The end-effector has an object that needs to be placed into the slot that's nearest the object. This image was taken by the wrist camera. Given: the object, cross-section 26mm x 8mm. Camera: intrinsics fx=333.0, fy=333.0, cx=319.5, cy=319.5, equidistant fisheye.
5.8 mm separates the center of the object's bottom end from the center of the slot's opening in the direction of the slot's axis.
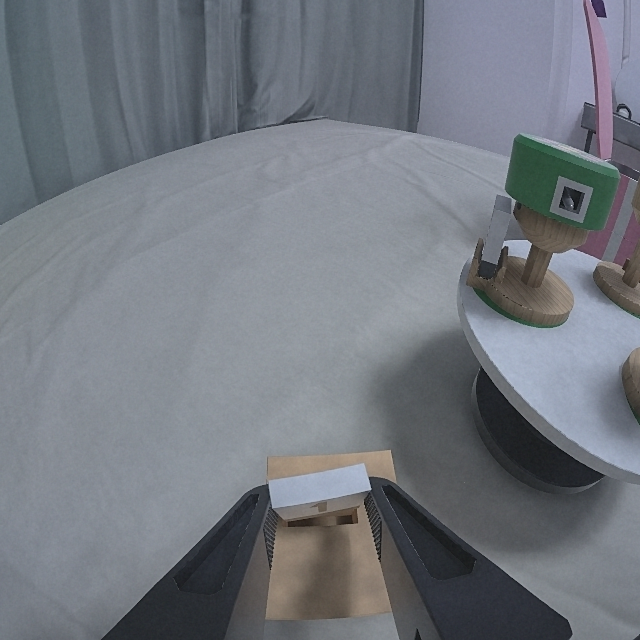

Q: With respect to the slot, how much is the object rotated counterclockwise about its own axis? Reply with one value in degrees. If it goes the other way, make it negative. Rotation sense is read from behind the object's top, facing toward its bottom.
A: 8.3
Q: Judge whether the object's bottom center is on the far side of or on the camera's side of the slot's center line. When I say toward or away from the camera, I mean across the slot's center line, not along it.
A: far side
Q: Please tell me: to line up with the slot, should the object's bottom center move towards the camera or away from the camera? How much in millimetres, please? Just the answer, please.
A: 2 mm towards
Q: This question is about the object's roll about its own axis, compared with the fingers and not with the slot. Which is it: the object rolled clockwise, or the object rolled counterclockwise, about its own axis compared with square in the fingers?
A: counterclockwise
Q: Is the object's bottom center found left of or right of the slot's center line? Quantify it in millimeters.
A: 0 mm
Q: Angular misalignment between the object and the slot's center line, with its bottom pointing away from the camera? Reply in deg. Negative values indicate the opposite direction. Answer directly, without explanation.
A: 9.1
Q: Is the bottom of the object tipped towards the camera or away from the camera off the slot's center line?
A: away
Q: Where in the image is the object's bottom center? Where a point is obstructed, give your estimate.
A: [320, 505]
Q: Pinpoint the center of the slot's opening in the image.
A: [319, 514]
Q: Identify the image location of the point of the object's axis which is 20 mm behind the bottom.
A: [319, 496]
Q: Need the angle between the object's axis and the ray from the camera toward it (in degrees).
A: 8.6
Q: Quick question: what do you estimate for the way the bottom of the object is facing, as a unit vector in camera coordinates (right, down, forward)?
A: [0.01, 0.65, 0.76]
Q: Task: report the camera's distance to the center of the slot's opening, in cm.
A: 12.9 cm
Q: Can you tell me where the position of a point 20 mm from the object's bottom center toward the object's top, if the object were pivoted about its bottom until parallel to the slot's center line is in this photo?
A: [319, 486]
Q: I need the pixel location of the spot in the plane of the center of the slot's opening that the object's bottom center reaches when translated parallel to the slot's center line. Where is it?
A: [320, 510]
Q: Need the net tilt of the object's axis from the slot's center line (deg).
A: 9.1
